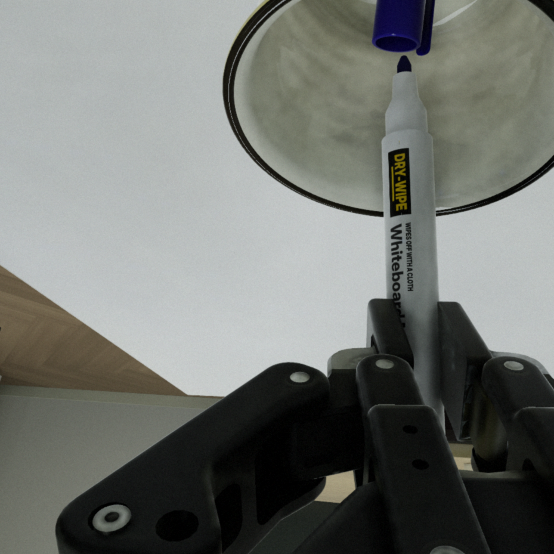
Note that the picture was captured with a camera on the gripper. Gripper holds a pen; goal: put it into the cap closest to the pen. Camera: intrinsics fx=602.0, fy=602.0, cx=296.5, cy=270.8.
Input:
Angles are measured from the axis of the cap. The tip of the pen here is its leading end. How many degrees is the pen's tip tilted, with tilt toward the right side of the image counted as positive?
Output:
-8°
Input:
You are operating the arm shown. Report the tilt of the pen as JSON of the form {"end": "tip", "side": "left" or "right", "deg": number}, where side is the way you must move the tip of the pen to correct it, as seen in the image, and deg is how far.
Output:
{"end": "tip", "side": "right", "deg": 8}
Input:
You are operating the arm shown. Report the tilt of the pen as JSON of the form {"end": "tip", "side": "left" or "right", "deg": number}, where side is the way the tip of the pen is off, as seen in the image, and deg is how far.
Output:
{"end": "tip", "side": "left", "deg": 8}
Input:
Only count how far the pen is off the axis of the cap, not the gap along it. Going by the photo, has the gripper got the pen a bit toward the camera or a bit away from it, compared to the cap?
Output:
A bit toward the camera, 5.0 mm.
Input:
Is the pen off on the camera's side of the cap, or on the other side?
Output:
the camera's side
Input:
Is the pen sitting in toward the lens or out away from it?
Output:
in
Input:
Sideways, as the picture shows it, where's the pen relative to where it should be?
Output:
Too far right
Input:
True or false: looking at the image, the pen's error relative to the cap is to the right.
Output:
True
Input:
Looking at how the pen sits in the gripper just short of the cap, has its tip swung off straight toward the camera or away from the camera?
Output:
Its tip has swung 13° away from the camera.
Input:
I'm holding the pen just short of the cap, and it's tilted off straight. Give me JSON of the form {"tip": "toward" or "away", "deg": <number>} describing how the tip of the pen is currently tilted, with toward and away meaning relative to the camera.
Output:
{"tip": "away", "deg": 13}
